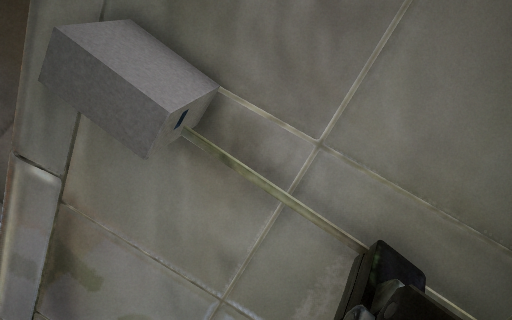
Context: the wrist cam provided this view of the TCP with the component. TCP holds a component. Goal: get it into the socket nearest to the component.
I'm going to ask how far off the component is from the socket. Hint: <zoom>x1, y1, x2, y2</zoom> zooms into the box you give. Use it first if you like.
<zoom>150, 70, 270, 190</zoom>
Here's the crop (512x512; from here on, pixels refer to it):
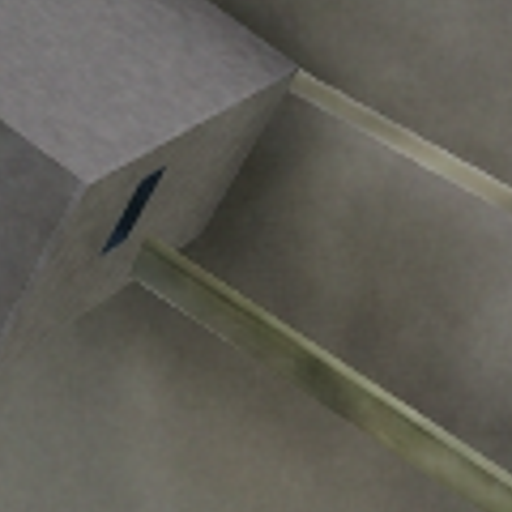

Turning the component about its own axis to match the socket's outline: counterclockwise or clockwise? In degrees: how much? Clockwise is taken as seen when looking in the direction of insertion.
Hard to tell from this view: probably between 22.0 deg clockwise and 12.0 deg counterclockwise. I'd look again from closer, or from another side.

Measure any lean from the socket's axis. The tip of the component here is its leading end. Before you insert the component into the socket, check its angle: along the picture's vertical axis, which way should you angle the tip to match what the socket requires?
Up

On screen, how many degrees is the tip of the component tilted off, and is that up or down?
3.1°, down

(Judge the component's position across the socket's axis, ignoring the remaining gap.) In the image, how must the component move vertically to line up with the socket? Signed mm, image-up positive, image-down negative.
+3 mm

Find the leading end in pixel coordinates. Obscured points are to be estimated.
(139, 255)

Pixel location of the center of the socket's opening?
(133, 210)

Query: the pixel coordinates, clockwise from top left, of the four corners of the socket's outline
(141, 180), (167, 165), (125, 239), (99, 255)

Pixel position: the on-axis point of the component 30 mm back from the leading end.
(423, 444)

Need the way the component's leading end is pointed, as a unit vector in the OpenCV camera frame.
[-0.83, -0.56, -0.05]

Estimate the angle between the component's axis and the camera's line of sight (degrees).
81.4 deg

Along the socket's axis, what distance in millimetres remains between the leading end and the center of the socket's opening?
3 mm

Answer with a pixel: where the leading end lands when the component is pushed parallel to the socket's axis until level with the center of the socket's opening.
(108, 232)

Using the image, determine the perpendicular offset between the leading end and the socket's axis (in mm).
4 mm
